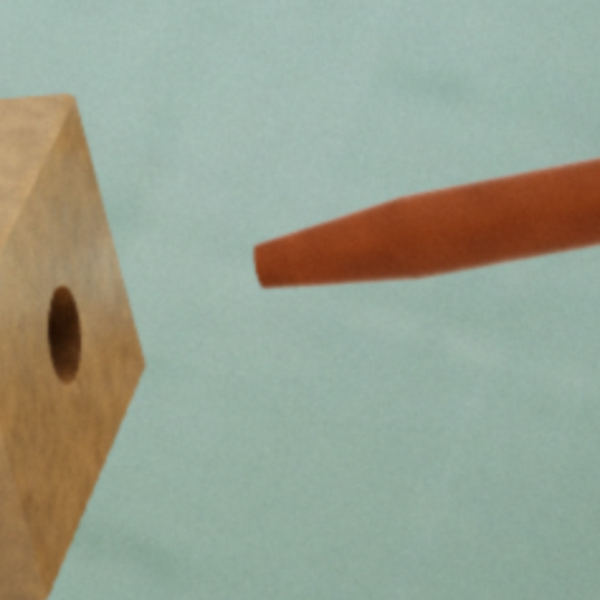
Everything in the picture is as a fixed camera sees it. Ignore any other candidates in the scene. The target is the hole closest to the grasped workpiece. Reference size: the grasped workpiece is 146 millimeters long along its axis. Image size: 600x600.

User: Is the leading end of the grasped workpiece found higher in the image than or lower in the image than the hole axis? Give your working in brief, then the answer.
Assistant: Leading end at [260, 266], hole at [64, 335]
Gap along the axis ≈ 16.3 mm
Pushed straight in, it lands at [59, 280]
Its miss has a component of 54.9 px toward the top of the picture
Scale that way ≈ 12.92 px/mm
Offset = 54.9 / 12.92 = 4.2 mm
Answer: higher
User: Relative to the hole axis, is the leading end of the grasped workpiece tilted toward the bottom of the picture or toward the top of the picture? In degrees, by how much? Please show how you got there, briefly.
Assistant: Leading end at [260, 266]
20 mm back along its center line: [512, 216]
If it were straight, that would be at [513, 249]
The difference has a component of 33.5 px toward the top of the picture
At about 13.27 px/mm, that's 33.5 / 13.27 = 2.5 mm
Its rear end leans asin(2.5 / 20) = 7° that way, so its leading end points toward the bottom of the picture
Answer: down, 7°
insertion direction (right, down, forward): [-0.95, 0.06, 0.30]
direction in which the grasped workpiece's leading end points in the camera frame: [-0.95, 0.19, 0.24]
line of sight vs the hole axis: 71°
